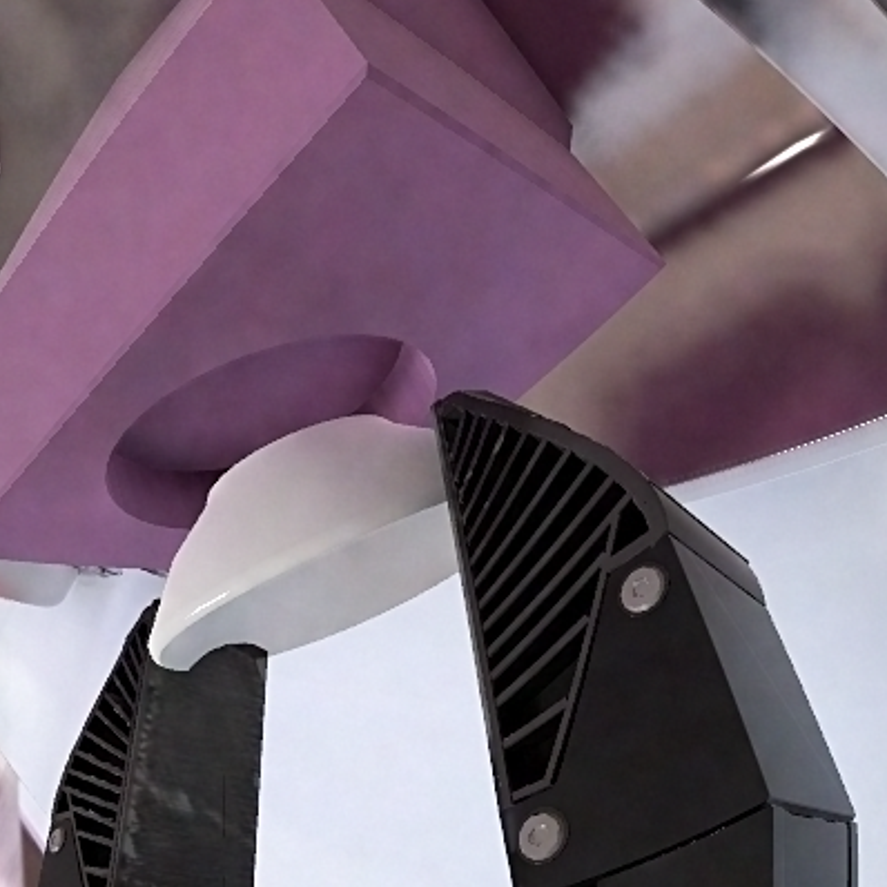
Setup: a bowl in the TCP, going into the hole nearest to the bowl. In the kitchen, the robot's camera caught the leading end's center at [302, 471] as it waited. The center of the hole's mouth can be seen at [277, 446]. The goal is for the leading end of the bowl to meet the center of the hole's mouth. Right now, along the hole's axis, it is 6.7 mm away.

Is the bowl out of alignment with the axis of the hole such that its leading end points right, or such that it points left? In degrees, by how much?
2° left

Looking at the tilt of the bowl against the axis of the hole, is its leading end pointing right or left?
left
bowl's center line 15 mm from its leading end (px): [337, 544]

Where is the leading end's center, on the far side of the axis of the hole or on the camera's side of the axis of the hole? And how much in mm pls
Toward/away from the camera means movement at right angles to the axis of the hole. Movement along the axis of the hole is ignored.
0.7 mm to the camera's side
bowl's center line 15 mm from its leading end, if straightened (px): [333, 544]
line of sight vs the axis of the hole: 63°

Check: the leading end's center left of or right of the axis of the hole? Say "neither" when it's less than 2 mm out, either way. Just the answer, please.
right

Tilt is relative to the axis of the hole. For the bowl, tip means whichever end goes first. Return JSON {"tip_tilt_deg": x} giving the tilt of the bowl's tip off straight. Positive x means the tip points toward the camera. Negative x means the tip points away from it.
{"tip_tilt_deg": 5}

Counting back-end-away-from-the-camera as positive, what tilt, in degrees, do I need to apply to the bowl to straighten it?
-5 degrees
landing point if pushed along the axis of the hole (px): [289, 440]
